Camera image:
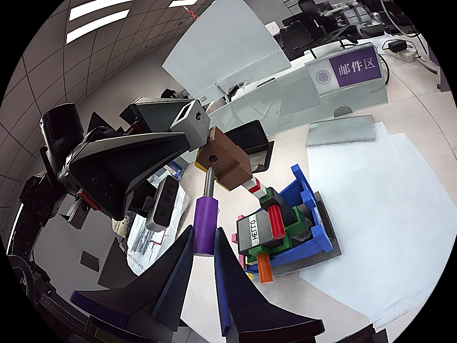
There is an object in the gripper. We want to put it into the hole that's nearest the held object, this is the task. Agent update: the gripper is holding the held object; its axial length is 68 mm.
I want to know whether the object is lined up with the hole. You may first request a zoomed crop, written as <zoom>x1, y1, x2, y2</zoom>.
<zoom>160, 140, 260, 240</zoom>
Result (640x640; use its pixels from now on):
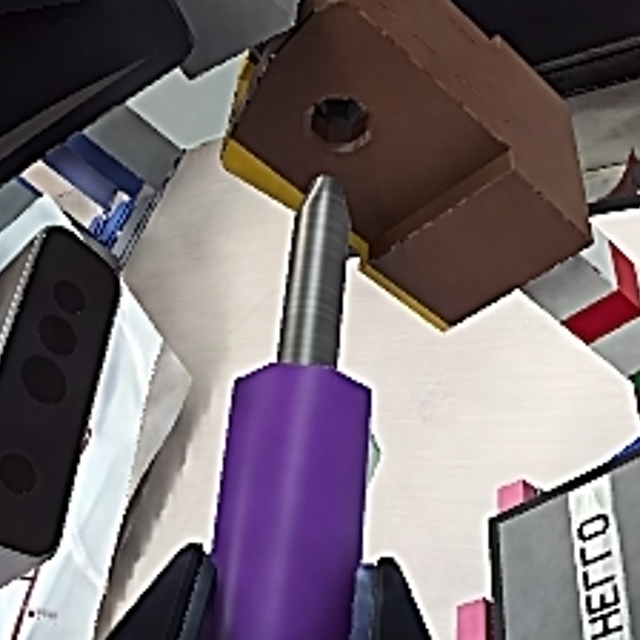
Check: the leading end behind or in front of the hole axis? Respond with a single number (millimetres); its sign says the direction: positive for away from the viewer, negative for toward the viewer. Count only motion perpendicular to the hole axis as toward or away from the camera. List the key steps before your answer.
Leading end at (326, 183), hole at (338, 124)
Gap along the axis ≈ 6.6 mm
Pushed straight in, it lands at (329, 150)
Its miss has a component of 26.9 px away from the viewer
Scale that way ≈ 6.0 px/mm
Offset = 26.9 / 6.0 = 4.5 mm
Final answer: +4.5
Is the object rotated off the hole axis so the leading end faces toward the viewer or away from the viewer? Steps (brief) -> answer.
Leading end at (326, 183)
50 mm back along its center line: (287, 567)
If it were straight, that would be at (298, 531)
The difference has a component of 43.7 px away from the viewer
At about 4.8 px/mm, that's 43.7 / 4.8 = 9.1 mm
Its back end leans asin(9.1 / 50) = 10° that way, so its leading end points toward the viewer
Final answer: toward
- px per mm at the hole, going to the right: 7.8
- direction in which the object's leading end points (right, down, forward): [0.02, -0.79, 0.61]
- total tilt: 11°
